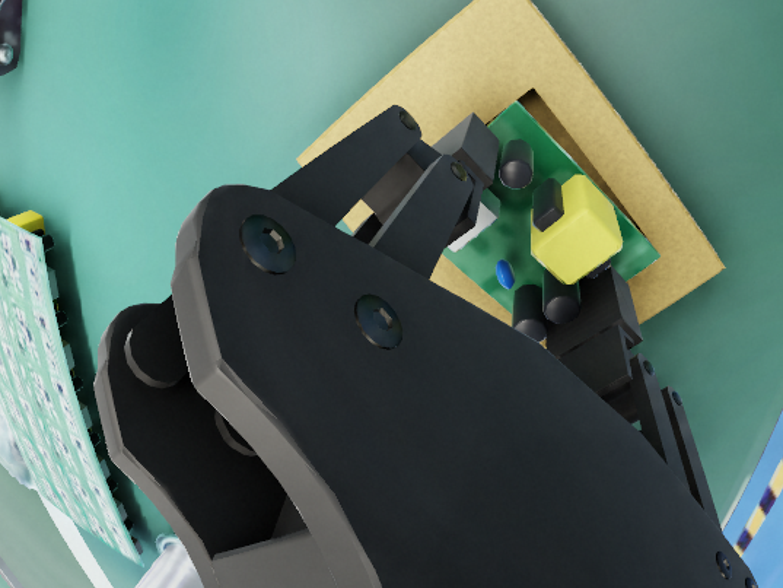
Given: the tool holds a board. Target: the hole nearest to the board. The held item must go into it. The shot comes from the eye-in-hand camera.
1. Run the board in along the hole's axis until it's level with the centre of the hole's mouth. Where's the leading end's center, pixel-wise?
[533, 221]
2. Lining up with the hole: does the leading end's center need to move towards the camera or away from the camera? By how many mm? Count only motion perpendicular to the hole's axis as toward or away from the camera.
towards, 0.5 mm
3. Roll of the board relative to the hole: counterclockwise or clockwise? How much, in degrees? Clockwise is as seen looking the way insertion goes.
counterclockwise, 4°
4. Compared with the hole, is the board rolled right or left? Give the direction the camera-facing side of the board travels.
left
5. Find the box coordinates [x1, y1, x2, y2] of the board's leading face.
[395, 99, 660, 336]
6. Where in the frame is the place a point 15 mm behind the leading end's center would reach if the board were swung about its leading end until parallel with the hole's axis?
[523, 258]
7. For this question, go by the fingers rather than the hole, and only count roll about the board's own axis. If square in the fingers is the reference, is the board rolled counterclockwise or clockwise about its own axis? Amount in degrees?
counterclockwise, 3°
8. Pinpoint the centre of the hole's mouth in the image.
[535, 220]
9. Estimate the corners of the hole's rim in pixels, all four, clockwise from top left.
[410, 183], [533, 86], [659, 255], [536, 334]
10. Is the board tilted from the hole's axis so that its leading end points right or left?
left
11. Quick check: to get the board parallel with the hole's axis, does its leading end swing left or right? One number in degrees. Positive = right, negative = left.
8
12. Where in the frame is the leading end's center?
[530, 232]
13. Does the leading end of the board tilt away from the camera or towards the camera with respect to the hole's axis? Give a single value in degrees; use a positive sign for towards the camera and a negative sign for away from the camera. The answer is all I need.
9
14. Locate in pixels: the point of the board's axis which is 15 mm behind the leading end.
[530, 271]
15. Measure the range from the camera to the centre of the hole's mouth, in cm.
12.4 cm
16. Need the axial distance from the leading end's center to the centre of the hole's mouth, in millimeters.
7.5 mm
